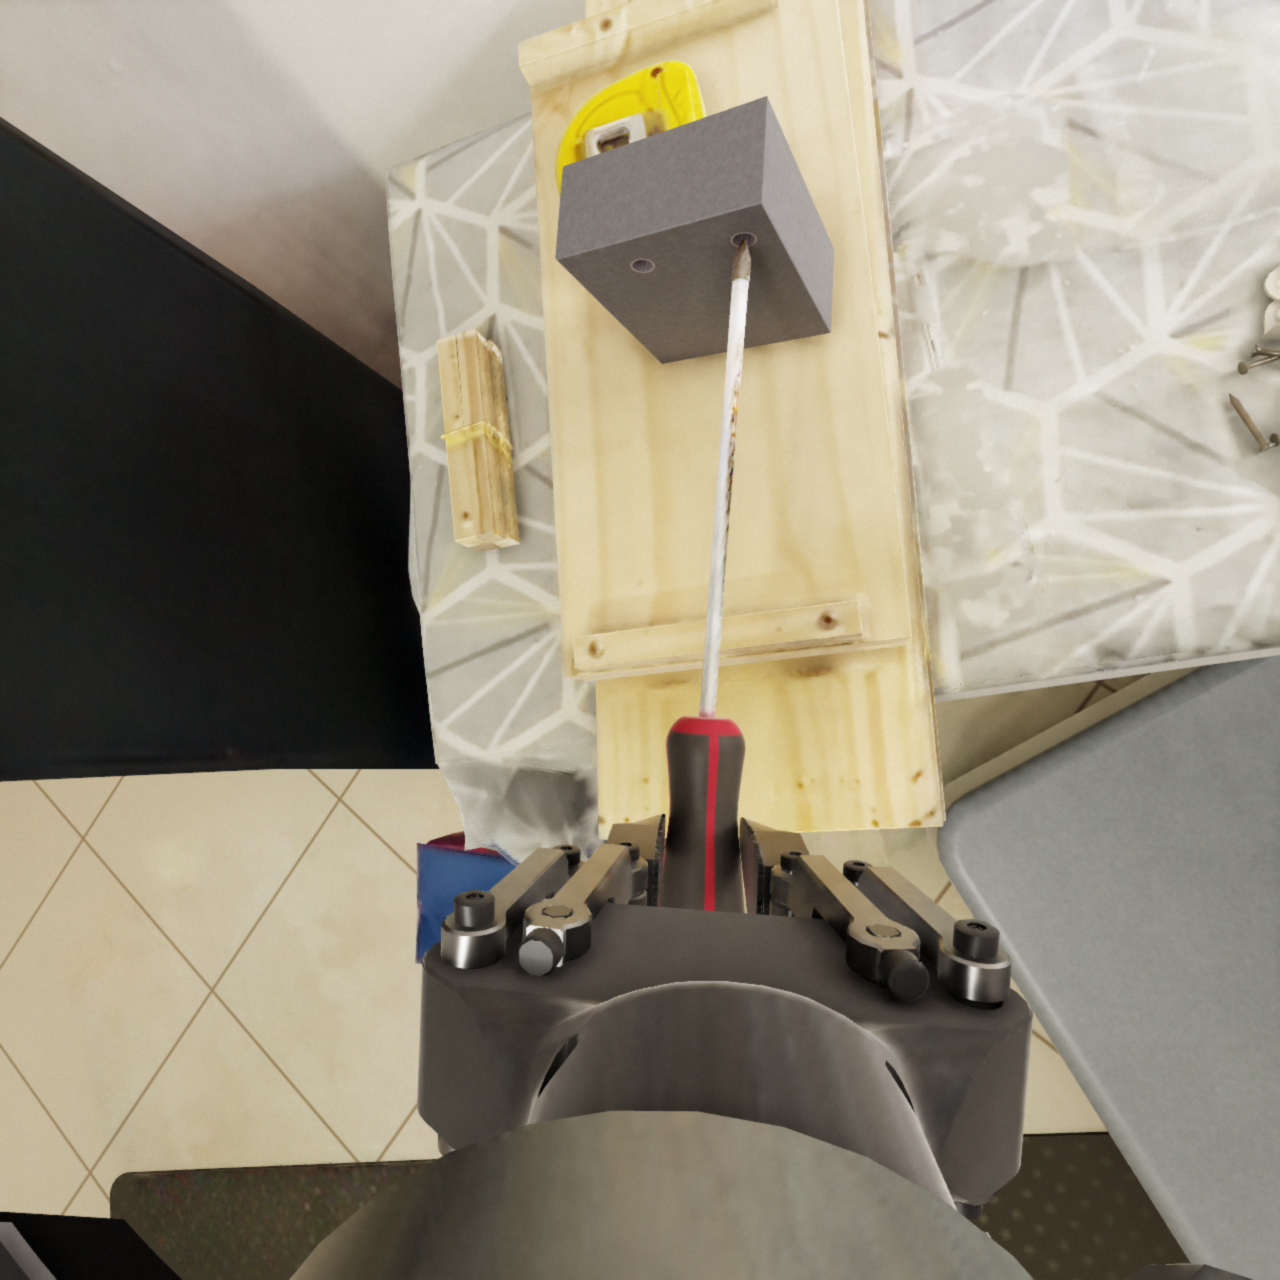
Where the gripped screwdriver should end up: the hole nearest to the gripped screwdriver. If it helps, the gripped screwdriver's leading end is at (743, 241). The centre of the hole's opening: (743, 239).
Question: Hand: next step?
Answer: Swing the gripped screwdriver's rear end 4° closer to the camera, pivoting on its leading end. Then slide it straight in.
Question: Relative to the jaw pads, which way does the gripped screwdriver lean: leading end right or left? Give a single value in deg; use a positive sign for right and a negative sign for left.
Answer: 1
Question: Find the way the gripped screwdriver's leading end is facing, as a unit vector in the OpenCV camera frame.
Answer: [0.05, -1.00, 0.03]
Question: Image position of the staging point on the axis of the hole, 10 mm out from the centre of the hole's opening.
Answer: (741, 270)
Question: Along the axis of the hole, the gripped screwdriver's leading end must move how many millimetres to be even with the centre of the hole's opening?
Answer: 0.7 mm
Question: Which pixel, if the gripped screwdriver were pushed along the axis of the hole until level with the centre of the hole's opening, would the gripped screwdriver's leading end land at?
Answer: (743, 239)
